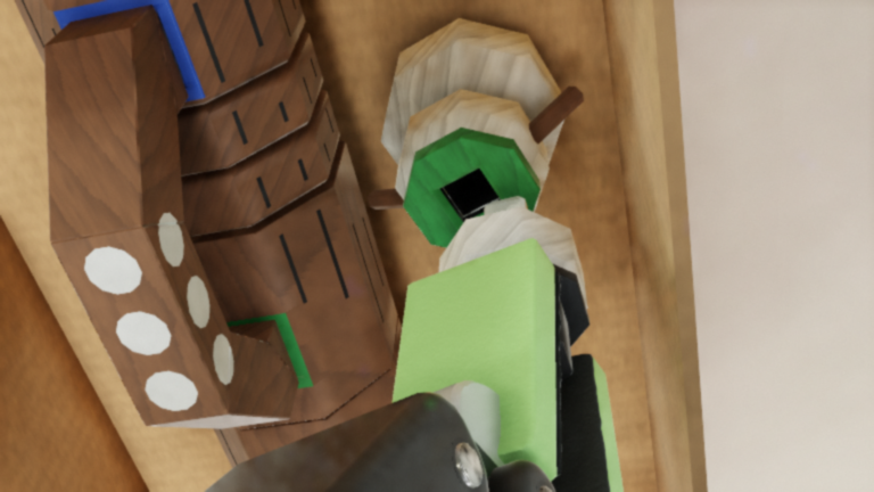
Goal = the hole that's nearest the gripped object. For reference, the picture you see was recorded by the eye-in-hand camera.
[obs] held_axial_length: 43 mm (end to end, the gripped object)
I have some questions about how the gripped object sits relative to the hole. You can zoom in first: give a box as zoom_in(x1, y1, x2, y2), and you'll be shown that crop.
zoom_in(380, 90, 590, 300)
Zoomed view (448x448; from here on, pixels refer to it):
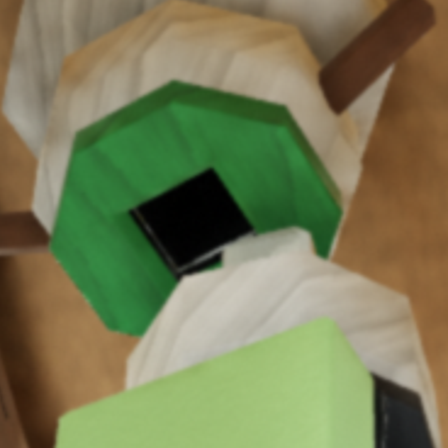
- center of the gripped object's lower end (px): [275, 255]
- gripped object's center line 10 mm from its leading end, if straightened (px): [278, 315]
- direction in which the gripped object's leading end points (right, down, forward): [0.04, -0.62, 0.79]

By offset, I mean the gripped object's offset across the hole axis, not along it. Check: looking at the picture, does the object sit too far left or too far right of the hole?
Too far right

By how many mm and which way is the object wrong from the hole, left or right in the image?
7 mm right

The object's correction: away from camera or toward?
Toward the camera.
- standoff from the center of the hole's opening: 1 mm
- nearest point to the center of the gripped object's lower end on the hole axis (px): [194, 237]
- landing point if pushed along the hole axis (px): [275, 250]
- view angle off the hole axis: 31°

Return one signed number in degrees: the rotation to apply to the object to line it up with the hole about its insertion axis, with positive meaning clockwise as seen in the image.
-14

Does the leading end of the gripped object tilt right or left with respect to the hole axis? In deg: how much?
0°
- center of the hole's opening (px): [194, 233]
